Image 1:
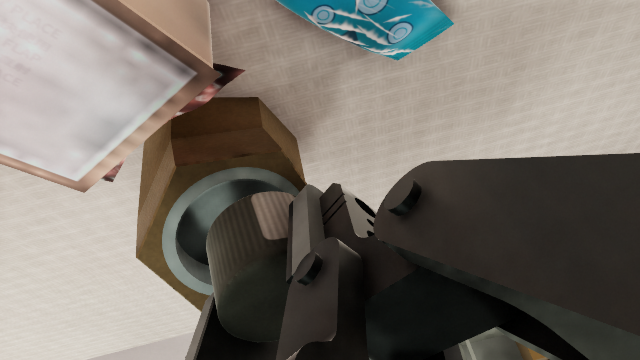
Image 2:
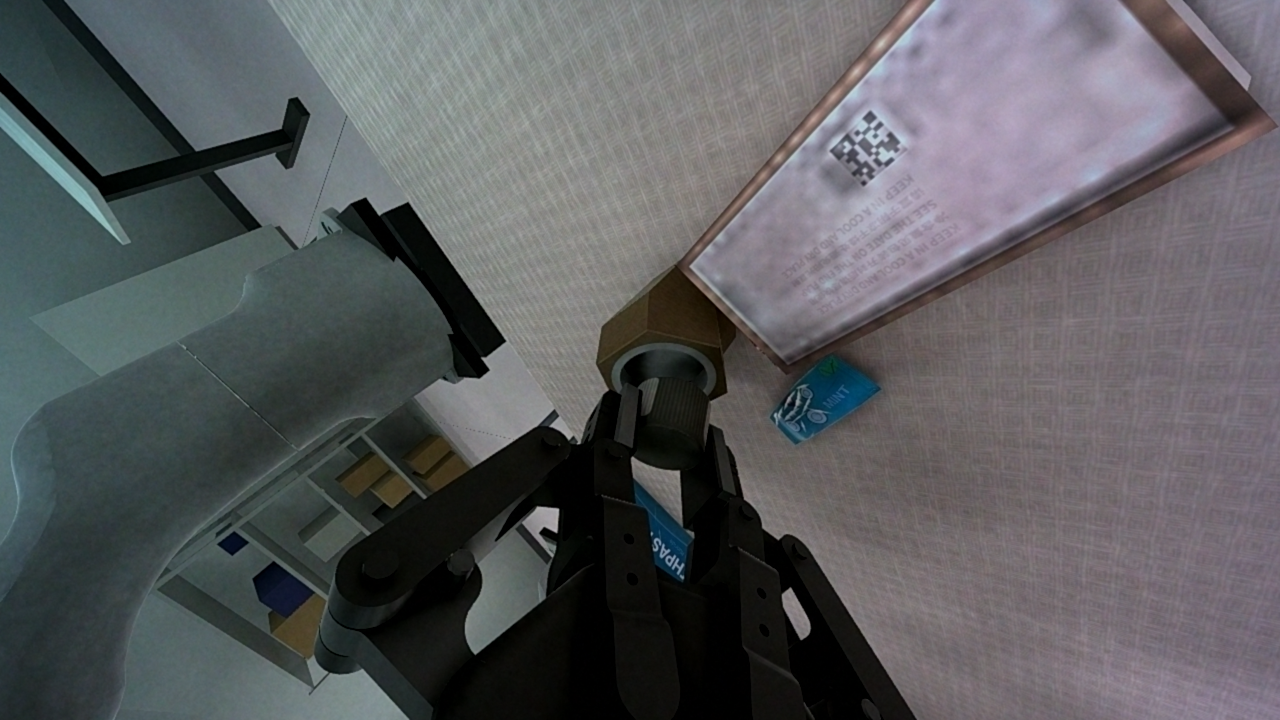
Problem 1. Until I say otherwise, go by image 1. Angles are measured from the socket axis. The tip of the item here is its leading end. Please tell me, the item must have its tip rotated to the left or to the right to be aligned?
To the left.
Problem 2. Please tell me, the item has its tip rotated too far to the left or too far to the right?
Too far to the right.
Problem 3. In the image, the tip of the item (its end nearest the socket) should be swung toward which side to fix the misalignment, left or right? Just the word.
left
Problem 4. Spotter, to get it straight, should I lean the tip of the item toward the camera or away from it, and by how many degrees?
Away from the camera, 10°
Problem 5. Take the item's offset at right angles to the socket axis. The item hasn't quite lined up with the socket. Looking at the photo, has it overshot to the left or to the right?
It has overshot to the right.
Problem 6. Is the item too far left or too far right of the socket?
right
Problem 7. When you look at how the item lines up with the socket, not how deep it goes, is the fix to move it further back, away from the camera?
Yes
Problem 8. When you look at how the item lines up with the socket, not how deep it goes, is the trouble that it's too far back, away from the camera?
No
